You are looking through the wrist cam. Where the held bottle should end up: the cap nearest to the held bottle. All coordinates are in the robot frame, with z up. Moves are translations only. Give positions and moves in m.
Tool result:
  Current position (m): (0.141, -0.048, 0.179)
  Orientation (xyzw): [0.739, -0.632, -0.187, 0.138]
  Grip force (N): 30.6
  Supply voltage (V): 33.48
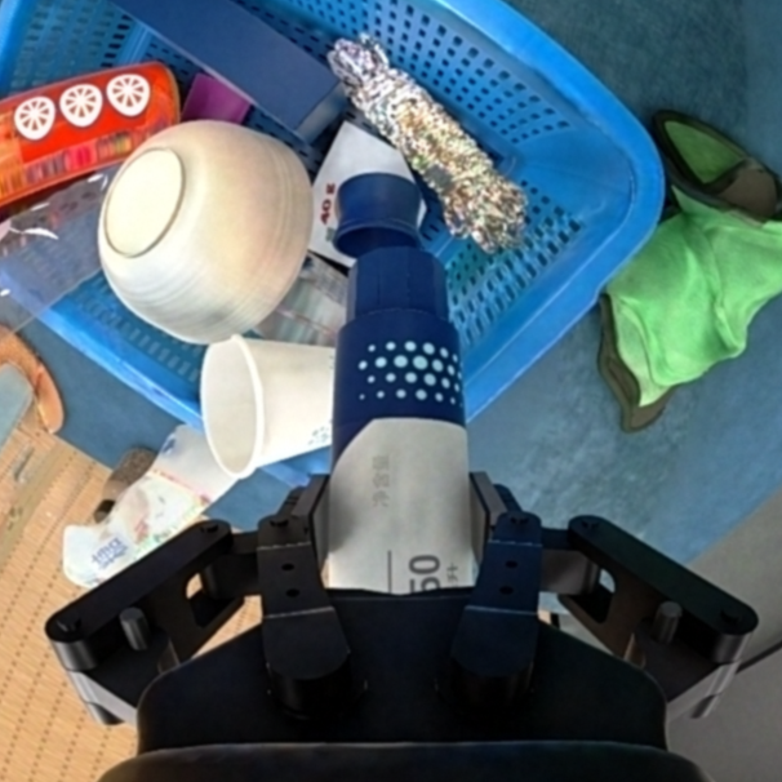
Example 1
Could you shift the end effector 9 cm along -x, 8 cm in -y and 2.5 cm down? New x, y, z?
(0.051, -0.128, 0.154)
